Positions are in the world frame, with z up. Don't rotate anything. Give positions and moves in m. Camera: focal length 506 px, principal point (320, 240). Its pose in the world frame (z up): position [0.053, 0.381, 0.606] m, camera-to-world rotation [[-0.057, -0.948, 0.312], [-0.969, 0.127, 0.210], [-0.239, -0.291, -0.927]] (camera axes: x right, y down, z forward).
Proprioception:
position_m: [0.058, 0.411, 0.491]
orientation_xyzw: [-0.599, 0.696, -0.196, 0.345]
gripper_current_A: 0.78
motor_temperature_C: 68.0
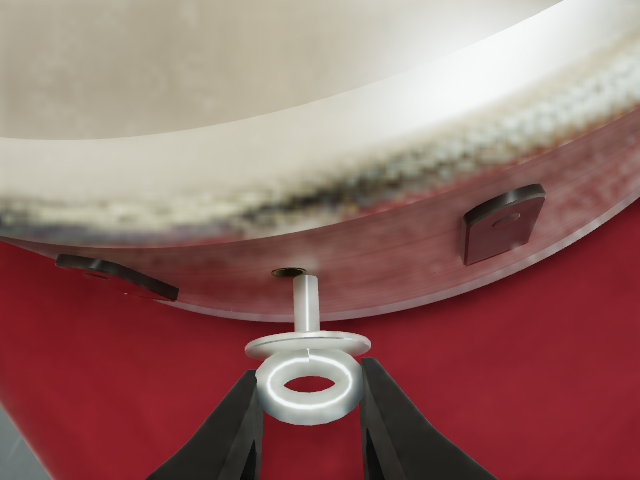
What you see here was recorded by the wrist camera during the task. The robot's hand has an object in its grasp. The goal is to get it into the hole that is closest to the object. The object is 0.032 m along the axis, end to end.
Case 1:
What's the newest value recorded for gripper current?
0.78 A

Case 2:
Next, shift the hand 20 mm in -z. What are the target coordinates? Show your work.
Now at [0.058, 0.411, 0.491]
Move by [0.000, 0.000, -0.020]
x: 0.058 + 0.000 = 0.058
y: 0.411 + 0.000 = 0.411
z: 0.491 - 0.020 = 0.471
Answer: [0.058, 0.411, 0.471]

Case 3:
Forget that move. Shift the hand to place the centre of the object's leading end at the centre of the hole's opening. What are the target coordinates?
[0.059, 0.414, 0.494]
